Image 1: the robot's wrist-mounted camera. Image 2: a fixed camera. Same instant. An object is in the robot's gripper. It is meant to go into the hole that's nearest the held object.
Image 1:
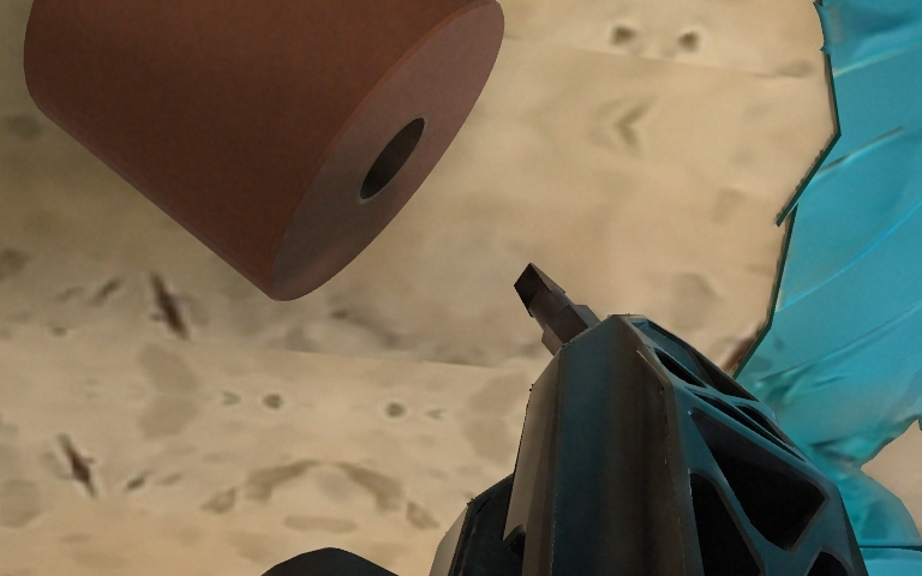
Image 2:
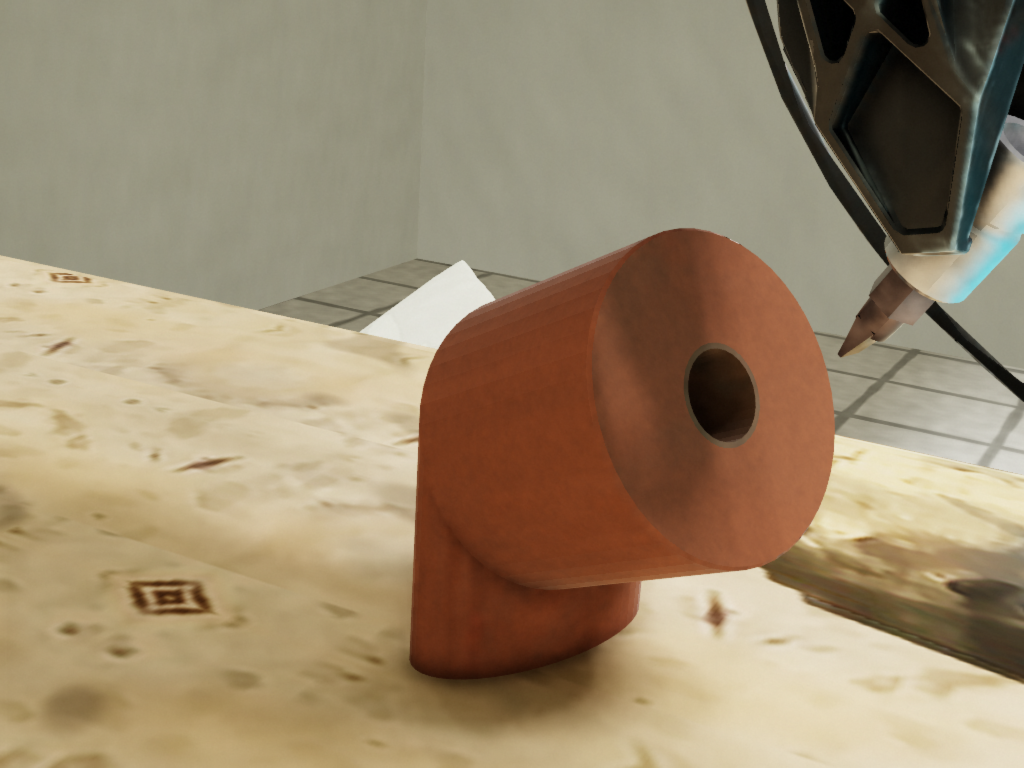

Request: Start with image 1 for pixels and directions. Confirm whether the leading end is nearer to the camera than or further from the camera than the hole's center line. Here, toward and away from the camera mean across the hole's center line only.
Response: Nearer

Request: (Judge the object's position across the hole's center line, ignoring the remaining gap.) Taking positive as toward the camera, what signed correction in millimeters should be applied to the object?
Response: -0.7 mm

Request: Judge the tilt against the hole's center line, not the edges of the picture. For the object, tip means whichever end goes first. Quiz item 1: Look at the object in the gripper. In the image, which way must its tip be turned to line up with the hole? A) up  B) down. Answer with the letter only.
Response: B

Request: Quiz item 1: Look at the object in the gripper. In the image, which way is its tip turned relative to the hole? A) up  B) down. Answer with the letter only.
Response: A

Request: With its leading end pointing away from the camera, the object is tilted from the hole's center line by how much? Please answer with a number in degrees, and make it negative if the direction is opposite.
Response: 27

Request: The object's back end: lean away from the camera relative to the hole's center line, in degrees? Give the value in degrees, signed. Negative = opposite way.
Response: -27
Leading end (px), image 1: x=522, y=274
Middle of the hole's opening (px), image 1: x=392, y=158
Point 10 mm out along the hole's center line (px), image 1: x=450, y=203
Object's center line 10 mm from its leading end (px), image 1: x=566, y=325
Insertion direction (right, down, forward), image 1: [-0.78, -0.61, 0.12]
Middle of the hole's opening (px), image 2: x=722, y=395
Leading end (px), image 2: x=848, y=353
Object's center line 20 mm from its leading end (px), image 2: x=947, y=243
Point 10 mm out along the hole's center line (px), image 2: x=775, y=381
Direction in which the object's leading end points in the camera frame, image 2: [-0.41, 0.63, 0.66]
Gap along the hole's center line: 23.6 mm
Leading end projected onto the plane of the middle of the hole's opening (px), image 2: x=715, y=388
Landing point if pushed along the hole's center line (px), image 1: x=384, y=167
